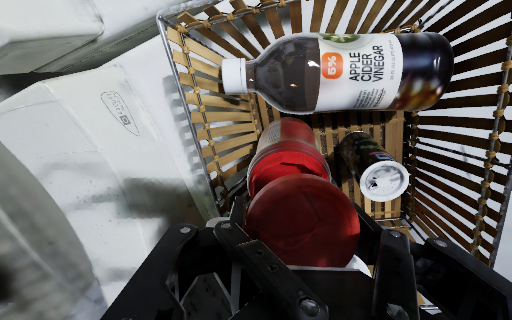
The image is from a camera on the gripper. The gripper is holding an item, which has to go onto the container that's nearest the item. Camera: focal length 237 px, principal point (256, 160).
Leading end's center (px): (299, 225)
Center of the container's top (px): (288, 195)
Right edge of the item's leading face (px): (352, 222)
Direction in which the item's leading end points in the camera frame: [0.01, -0.17, 0.99]
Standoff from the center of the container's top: 36.4 mm
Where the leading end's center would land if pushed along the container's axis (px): (296, 193)
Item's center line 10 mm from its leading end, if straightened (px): (299, 236)
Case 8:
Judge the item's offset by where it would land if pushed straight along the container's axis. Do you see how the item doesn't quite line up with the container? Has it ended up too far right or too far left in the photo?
It's ended up too far right.
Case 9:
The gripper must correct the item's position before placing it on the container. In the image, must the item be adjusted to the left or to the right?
To the left
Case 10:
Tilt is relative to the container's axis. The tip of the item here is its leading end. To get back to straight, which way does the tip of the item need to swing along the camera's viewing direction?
Toward the camera
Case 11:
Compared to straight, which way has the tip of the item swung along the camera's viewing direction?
Away from the camera
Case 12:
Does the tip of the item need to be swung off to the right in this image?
Yes.
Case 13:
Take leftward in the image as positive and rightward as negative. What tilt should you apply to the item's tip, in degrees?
-8°
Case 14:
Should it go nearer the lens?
No
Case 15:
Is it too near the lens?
Yes
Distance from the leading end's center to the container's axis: 6.7 mm
